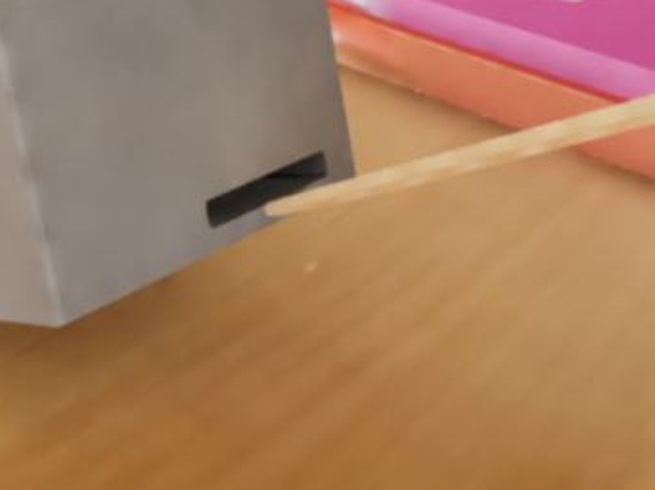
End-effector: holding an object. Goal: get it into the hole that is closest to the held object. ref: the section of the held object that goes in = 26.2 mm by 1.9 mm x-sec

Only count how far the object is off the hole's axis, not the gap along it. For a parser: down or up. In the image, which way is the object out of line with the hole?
down
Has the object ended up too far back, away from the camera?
Yes
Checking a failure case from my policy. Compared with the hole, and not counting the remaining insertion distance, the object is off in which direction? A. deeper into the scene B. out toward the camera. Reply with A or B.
A
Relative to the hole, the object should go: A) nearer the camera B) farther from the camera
A
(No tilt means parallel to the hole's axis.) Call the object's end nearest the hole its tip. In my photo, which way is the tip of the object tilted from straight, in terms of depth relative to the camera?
Away from the camera
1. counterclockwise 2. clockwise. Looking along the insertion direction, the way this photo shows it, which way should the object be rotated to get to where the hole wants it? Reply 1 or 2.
1
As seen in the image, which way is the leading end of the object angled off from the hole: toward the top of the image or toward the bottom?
bottom
